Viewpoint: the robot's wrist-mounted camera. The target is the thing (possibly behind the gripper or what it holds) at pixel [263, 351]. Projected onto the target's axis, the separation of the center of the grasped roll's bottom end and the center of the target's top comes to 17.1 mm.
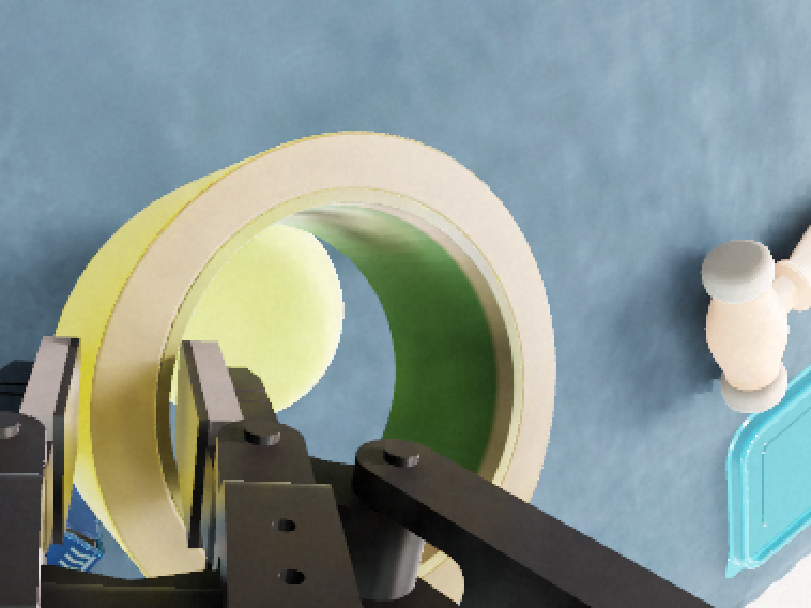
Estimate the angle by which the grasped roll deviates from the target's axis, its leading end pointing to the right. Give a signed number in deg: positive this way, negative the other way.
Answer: -5.8
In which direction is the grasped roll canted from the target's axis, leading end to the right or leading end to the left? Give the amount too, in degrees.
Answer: 5.8 degrees left
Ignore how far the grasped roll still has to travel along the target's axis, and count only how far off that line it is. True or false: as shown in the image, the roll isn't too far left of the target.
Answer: False
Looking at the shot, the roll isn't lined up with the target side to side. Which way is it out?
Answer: Left
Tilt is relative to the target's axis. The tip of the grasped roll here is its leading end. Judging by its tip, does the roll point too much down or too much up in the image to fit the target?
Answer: down
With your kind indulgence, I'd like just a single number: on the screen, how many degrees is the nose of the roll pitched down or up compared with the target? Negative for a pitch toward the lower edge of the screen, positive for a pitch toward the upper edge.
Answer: -18.2°
